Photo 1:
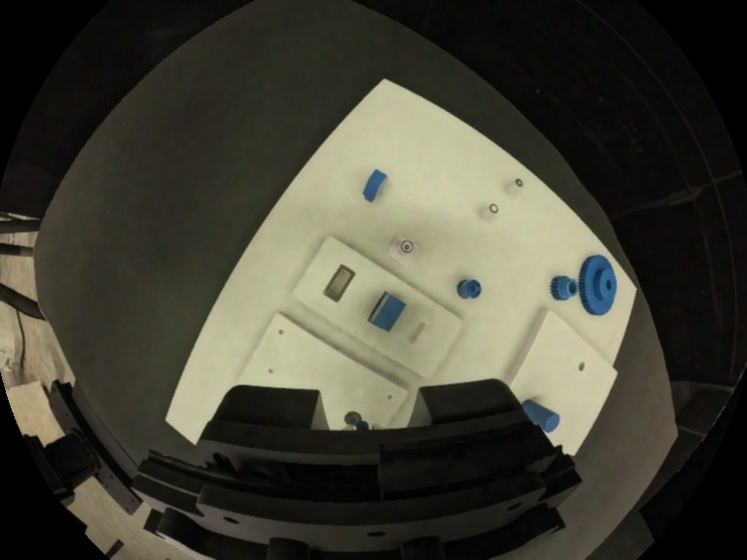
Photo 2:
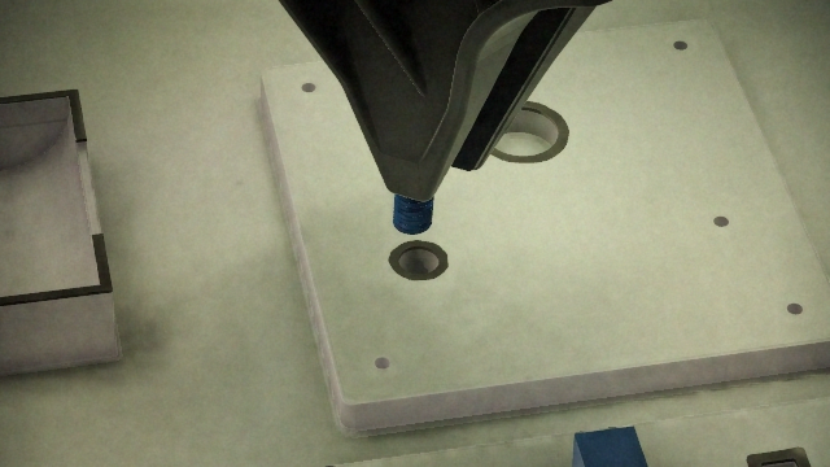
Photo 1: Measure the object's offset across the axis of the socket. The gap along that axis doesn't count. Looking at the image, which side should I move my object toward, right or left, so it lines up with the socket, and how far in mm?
Left, 6 mm

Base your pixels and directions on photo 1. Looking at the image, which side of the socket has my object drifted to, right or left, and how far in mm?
Right, 6 mm

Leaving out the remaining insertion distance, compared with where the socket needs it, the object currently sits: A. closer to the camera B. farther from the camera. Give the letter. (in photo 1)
A

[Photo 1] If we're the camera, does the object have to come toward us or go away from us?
away from us

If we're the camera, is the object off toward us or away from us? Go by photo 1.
toward us
